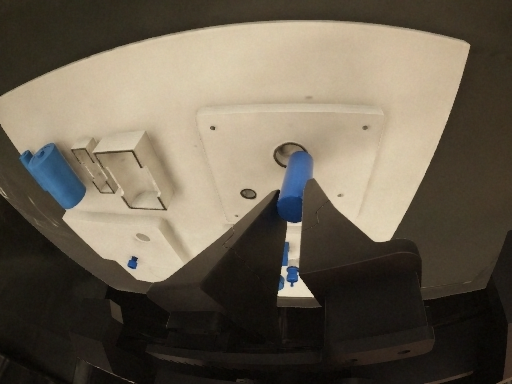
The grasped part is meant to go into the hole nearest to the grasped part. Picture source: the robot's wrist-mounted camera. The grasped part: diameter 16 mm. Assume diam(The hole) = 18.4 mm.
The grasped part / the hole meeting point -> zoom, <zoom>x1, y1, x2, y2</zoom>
<zoom>200, 110, 350, 260</zoom>
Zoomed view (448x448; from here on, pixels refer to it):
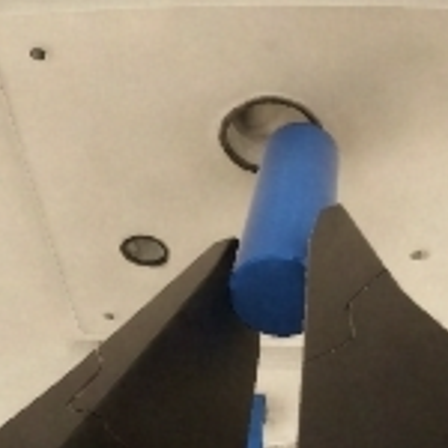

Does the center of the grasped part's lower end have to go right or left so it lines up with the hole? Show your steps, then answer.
Leading end at [301, 156], hole at [271, 137]
Gap along the axis ≈ 5.6 mm
Pushed straight in, it lands at [300, 138]
Its miss has a component of 29.8 px right
Scale that way ≈ 4.72 px/mm
Offset = 29.8 / 4.72 = 6.3 mm
So: Left

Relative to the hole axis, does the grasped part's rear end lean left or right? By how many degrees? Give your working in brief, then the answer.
Leading end at [301, 156]
30 mm back along its center line: [289, 232]
If it were straight, that would be at [302, 270]
The difference has a component of 13.6 px left
At about 5.64 px/mm, that's 13.6 / 5.64 = 2.4 mm
Its rear end leans asin(2.4 / 30) = 5° that way, so its leading end points right
So: 5° left

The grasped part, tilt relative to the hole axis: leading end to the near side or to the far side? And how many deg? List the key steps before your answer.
Leading end at [301, 156]
30 mm back along its center line: [289, 232]
If it were straight, that would be at [302, 270]
The difference has a component of 31.6 px to the near side
At about 3.65 px/mm, that's 31.6 / 3.65 = 8.7 mm
Its rear end leans asin(8.7 / 30) = 17° that way, so its leading end points to the far side
So: 17° to the far side
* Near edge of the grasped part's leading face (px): [302, 121]
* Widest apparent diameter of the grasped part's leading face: 77 px
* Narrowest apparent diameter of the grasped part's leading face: 69 px
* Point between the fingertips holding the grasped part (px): [293, 234]
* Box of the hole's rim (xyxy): [227, 103, 314, 168]
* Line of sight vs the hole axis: 42°
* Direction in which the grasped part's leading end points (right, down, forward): [0.21, -0.53, 0.82]
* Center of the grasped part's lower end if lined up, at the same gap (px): [270, 155]
